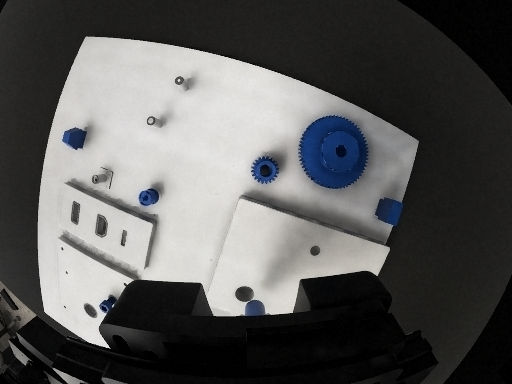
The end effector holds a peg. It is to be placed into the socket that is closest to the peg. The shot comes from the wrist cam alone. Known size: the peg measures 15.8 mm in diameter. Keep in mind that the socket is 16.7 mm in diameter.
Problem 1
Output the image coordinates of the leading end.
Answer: (254, 308)

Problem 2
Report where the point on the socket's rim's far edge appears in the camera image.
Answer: (244, 301)

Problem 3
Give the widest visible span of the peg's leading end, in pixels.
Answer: 20 px

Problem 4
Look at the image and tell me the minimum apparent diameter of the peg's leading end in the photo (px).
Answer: 17 px

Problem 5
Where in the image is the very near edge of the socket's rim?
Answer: (244, 286)

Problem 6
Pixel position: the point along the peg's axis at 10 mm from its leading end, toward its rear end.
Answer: (255, 313)

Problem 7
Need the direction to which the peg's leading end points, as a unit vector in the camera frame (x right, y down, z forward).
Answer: [-0.02, 0.12, 0.99]

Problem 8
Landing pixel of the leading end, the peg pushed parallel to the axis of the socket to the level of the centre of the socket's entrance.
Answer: (254, 294)

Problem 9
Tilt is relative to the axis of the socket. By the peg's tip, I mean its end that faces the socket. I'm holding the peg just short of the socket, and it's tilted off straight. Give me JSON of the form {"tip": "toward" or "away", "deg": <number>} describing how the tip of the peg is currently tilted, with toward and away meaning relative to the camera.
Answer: {"tip": "away", "deg": 13}

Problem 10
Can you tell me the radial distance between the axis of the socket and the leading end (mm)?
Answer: 8.6 mm
